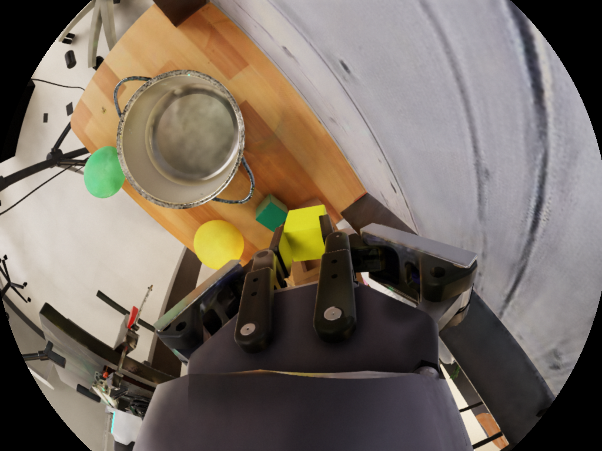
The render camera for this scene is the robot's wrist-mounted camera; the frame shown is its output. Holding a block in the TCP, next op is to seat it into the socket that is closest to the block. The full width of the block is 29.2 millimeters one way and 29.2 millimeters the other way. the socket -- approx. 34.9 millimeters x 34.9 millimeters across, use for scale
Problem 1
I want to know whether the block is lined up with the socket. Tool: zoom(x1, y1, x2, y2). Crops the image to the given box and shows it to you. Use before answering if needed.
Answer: zoom(270, 200, 400, 330)
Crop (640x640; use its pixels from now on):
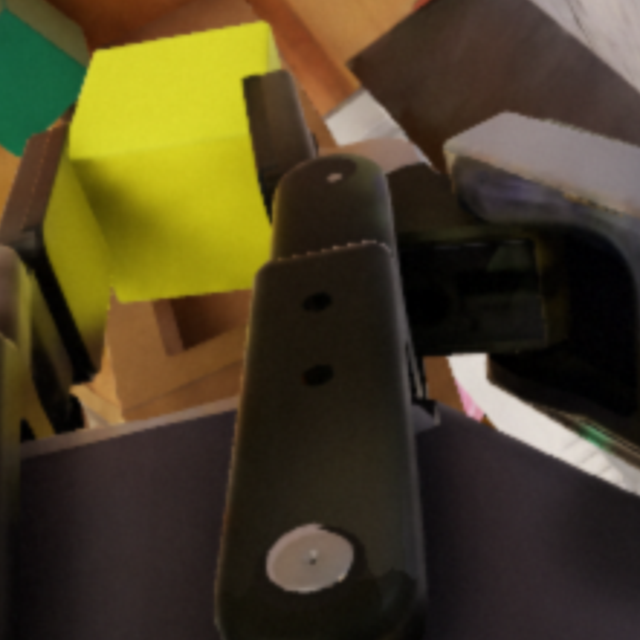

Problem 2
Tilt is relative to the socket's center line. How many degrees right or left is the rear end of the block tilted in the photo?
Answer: 7° right.

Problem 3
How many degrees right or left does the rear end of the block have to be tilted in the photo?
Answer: 7° left.

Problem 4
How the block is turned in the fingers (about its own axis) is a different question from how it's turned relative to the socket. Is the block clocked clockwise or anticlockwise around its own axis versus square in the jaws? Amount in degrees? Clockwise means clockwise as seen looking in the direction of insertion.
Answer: clockwise, 10°

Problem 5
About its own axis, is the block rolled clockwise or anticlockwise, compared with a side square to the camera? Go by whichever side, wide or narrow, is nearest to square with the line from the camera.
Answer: clockwise

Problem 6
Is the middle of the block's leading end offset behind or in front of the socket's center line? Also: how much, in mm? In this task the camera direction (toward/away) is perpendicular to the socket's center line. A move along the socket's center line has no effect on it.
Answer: in front, 14.4 mm

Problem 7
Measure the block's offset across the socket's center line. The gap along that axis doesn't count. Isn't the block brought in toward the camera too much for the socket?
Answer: Yes

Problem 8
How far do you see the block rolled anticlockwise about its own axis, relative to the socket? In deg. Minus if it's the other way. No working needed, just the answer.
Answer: -18

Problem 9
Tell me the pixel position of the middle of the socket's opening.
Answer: (235, 256)

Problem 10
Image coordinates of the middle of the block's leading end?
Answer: (216, 232)

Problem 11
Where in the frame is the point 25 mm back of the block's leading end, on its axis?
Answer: (176, 108)

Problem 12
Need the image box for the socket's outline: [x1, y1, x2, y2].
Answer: [134, 165, 352, 358]

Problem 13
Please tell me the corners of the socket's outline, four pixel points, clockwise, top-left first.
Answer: (134, 240), (294, 165), (352, 274), (167, 358)

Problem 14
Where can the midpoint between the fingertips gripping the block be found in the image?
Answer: (177, 170)

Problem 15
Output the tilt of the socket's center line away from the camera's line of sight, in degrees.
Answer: 50°

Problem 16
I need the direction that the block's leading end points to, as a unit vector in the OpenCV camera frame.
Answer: [0.27, 0.79, 0.55]

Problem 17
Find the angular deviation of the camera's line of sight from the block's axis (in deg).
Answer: 50°

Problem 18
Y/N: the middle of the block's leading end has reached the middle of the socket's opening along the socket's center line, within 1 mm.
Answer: no

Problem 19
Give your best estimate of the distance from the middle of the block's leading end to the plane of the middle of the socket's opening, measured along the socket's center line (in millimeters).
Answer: 18.5 mm

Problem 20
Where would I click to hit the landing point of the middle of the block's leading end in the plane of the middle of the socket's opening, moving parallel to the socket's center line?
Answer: (254, 306)

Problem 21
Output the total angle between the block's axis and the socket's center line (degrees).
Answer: 7°
